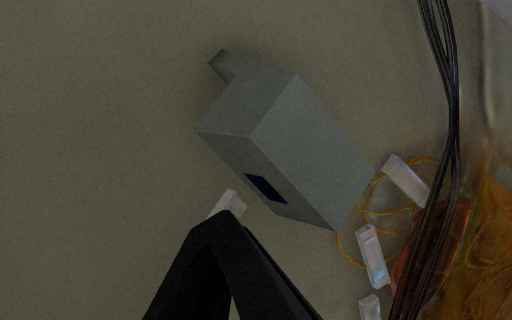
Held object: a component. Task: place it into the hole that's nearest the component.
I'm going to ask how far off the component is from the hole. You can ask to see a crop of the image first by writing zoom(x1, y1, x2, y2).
zoom(170, 130, 300, 260)
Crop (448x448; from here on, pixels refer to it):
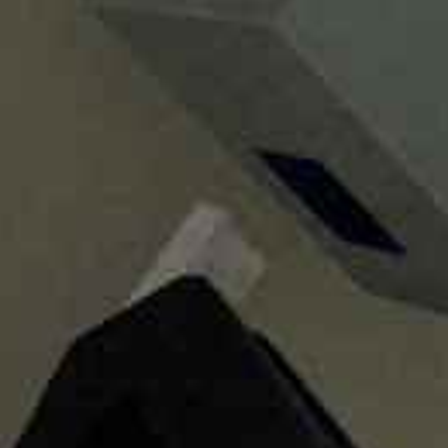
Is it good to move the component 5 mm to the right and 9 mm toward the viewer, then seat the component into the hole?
No. Roll the component 3° anticlockwise, as seen from its tail end. Then make that move, and push it straight in.
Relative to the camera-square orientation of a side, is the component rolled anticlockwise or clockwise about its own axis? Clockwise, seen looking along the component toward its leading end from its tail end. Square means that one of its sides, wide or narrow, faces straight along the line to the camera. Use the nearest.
Clockwise
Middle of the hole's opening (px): [331, 202]
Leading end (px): [236, 229]
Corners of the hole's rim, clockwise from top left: [256, 151], [321, 164], [406, 254], [339, 237]
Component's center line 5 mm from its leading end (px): [205, 273]
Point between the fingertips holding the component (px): [171, 342]
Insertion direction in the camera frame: [0.56, -0.77, 0.31]
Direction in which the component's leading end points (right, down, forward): [0.54, -0.78, 0.32]
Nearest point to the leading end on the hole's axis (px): [300, 245]
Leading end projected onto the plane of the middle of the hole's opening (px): [266, 188]
